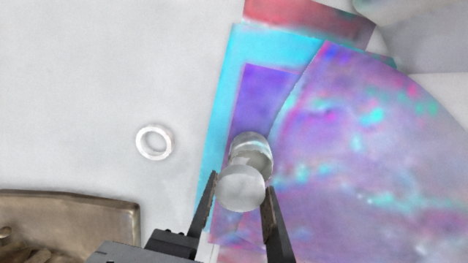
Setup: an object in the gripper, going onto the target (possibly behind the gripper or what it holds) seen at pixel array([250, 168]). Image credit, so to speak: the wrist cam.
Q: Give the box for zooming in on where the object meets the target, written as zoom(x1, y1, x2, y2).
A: zoom(190, 130, 290, 230)
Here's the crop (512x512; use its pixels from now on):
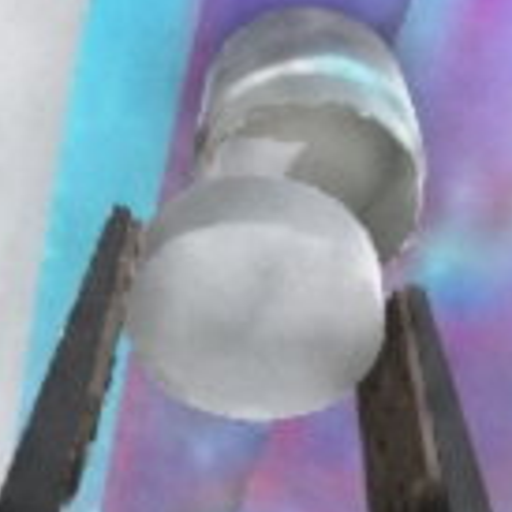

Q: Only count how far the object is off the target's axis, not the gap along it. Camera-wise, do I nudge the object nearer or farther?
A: nearer

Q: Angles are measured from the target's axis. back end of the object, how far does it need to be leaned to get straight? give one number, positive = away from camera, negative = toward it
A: -8°

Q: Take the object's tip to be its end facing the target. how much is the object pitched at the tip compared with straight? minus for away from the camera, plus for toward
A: +8°

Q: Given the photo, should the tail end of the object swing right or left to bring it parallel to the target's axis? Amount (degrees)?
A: 1 deg right

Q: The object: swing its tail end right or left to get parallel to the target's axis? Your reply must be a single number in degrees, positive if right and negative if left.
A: +1
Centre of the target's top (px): (309, 199)
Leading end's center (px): (255, 272)
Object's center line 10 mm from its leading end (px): (253, 308)
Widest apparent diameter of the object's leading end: 245 px
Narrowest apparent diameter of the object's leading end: 189 px
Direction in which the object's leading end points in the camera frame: [0.07, -0.44, 0.90]
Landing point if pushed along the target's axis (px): (255, 256)
